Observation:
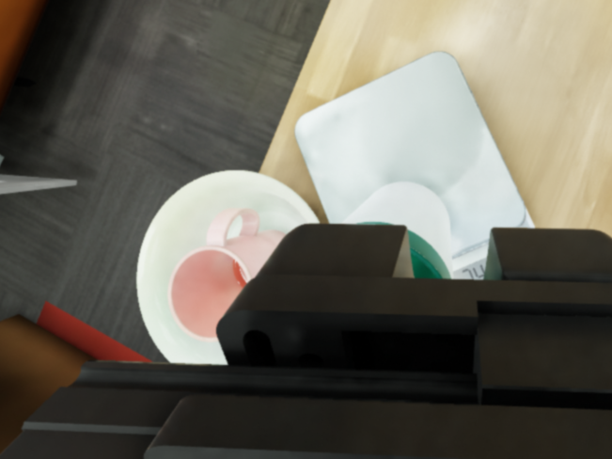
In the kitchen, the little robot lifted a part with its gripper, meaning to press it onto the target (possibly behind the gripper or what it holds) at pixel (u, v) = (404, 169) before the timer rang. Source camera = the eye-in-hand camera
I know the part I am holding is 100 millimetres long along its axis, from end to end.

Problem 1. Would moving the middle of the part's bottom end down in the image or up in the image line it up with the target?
up

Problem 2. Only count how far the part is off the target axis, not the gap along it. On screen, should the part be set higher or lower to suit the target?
higher

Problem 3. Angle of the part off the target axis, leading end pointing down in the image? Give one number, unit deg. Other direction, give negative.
-7.2

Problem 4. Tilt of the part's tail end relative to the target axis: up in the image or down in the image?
down
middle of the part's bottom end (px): (405, 225)
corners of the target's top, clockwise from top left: (287, 121), (449, 43), (534, 224), (358, 299)
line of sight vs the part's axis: 24.3°
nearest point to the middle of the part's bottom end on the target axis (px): (399, 172)
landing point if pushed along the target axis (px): (409, 219)
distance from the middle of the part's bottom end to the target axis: 38.7 mm
